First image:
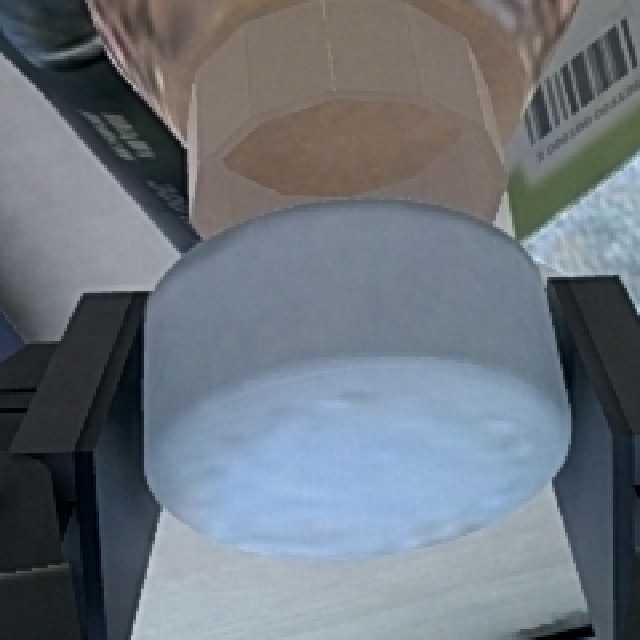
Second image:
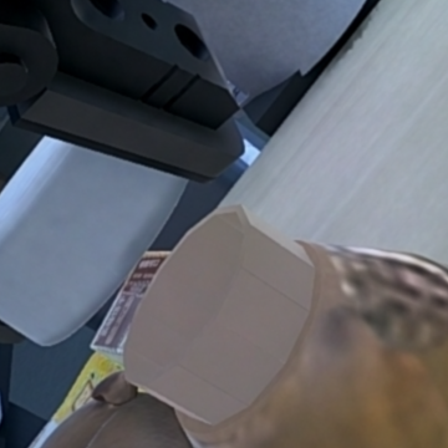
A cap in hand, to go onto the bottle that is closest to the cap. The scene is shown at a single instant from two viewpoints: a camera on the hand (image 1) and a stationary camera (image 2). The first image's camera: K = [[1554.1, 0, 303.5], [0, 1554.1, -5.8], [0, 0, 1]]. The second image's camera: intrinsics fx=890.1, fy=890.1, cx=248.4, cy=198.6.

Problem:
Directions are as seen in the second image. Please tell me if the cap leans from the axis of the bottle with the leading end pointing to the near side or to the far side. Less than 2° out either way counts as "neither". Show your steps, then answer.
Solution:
Leading end at [118, 239]
10 mm back along its center line: [65, 201]
If it were straight, that would be at [64, 205]
The difference has a component of 1.1 px to the far side
At about 1.45 px/mm, that's 1.1 / 1.45 = 0.8 mm
Its tail end leans asin(0.8 / 10) = 5° that way, so its leading end points to the near side
Answer: near side
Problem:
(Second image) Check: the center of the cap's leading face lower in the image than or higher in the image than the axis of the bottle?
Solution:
higher
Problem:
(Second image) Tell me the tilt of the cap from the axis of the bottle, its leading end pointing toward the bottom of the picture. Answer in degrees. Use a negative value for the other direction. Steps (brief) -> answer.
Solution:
Leading end at [118, 239]
10 mm back along its center line: [65, 201]
If it were straight, that would be at [64, 205]
The difference has a component of 4.2 px toward the top of the picture
At about 6.72 px/mm, that's 4.2 / 6.72 = 0.6 mm
Its tail end leans asin(0.6 / 10) = 3° that way, so its leading end points toward the bottom of the picture
Answer: 3
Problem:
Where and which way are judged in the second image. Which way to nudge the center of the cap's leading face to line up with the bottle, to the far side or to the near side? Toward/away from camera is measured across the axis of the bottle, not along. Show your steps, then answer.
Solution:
The second image: leading end at [118, 239], bottle at [182, 290]
The first image: leading end at [343, 311], bottle at [349, 201]
Let g be the gap along the axis, d the offset away from the second image's camera, and s the offset downward in the second image
s ≈ -1.4 mm
In the second image it looks 12.4 mm out along the axis: 0.93 g + 0.37 d = 12.4
In the first image it looks -1.8 mm across the axis (right is positive): 0.56 d + 0.83 s = -1.8
Solving: g = 13.8 mm, d = -1.1 mm
Answer: far side
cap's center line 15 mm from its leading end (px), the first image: [358, 454]
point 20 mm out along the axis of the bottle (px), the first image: [368, 362]
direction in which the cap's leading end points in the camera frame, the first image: [-0.07, -0.73, 0.68]
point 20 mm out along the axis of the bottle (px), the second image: [78, 225]
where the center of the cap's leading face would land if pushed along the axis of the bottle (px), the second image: [189, 284]
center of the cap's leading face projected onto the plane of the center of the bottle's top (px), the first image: [332, 202]
